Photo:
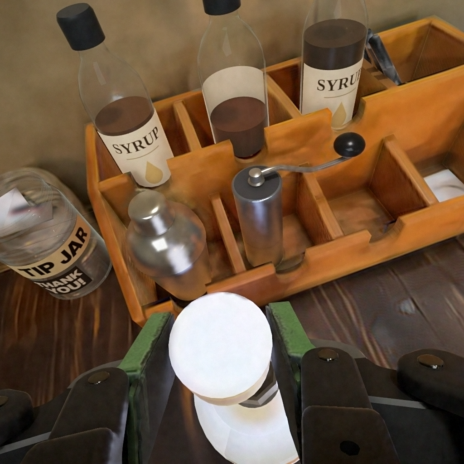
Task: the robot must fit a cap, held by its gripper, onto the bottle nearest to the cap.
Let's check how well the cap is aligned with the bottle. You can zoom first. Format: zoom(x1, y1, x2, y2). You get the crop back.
zoom(130, 290, 300, 460)
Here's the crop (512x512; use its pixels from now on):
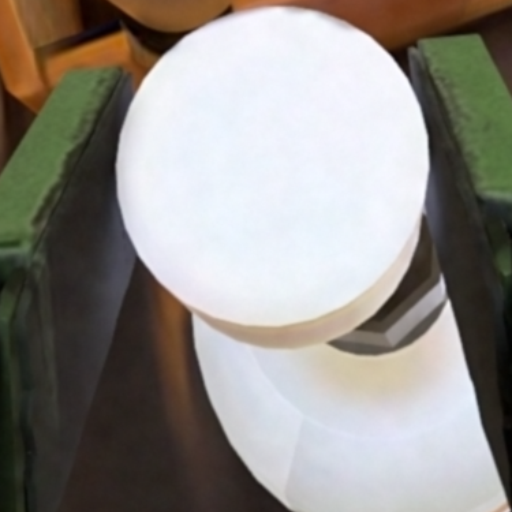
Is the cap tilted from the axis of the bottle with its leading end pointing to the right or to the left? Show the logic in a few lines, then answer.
Leading end at [285, 195]
20 mm back along its center line: [270, 146]
If it were straight, that would be at [254, 149]
The difference has a component of 15.7 px to the right
At about 9.42 px/mm, that's 15.7 / 9.42 = 1.7 mm
Its upper end leans asin(1.7 / 20) = 5° that way, so its leading end points to the left
So: Left
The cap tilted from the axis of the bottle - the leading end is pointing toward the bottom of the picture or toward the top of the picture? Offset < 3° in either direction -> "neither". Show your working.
Leading end at [285, 195]
20 mm back along its center line: [270, 146]
If it were straight, that would be at [254, 149]
The difference has a component of 2.3 px toward the top of the picture
At about 9.75 px/mm, that's 2.3 / 9.75 = 0.2 mm
Its upper end leans asin(0.2 / 20) = 1° that way, so its leading end points toward the bottom of the picture
So: neither
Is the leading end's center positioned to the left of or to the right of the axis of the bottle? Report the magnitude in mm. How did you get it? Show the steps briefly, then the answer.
Leading end at [285, 195], bottle at [355, 232]
Gap along the axis ≈ 30.9 mm
Pushed straight on, it lands at [320, 245]
Its miss has a component of 35.6 px to the left
Scale that way ≈ 6.67 px/mm
Offset = 35.6 / 6.67 = 5.3 mm
So: 5.3 mm left
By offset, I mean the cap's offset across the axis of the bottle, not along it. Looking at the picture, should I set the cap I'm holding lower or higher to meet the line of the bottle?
higher
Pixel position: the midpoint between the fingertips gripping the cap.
[278, 141]
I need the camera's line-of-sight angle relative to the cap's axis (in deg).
15
